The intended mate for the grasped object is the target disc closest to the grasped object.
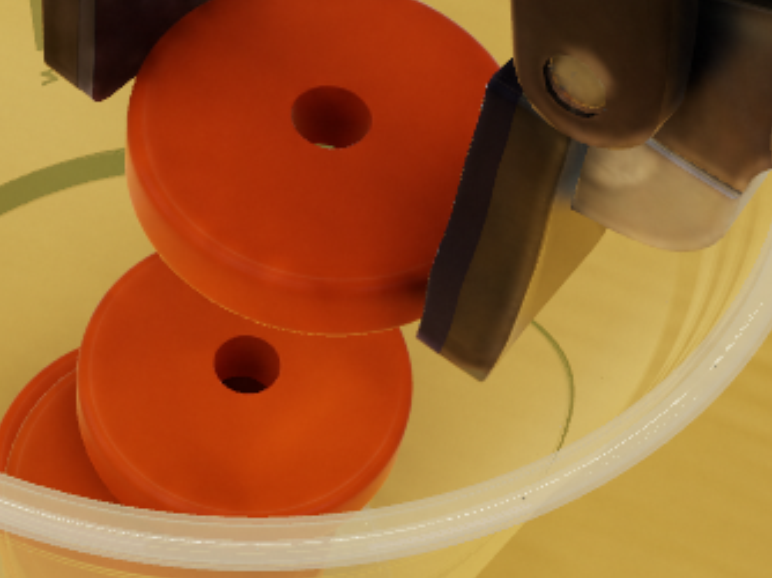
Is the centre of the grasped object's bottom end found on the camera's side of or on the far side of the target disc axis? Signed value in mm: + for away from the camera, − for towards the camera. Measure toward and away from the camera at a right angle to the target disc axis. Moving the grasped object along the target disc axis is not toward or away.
1.0

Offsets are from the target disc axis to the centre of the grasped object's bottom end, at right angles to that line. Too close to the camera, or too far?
Too far.

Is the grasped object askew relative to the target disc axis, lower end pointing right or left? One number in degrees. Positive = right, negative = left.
0

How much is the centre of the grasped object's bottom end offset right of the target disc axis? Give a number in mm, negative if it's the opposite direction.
4.7

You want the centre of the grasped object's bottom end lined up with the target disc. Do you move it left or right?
Left

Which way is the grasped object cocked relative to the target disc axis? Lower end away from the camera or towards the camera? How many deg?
0 degrees
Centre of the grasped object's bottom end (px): x=320, y=175
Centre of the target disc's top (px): x=247, y=363
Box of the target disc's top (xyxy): [80, 227, 412, 517]
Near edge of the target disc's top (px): x=223, y=517
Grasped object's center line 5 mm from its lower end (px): x=326, y=143
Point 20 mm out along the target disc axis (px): x=260, y=263
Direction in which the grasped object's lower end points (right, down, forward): [-0.09, 0.65, 0.76]
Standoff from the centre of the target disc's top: 34.9 mm
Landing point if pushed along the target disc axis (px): x=289, y=362
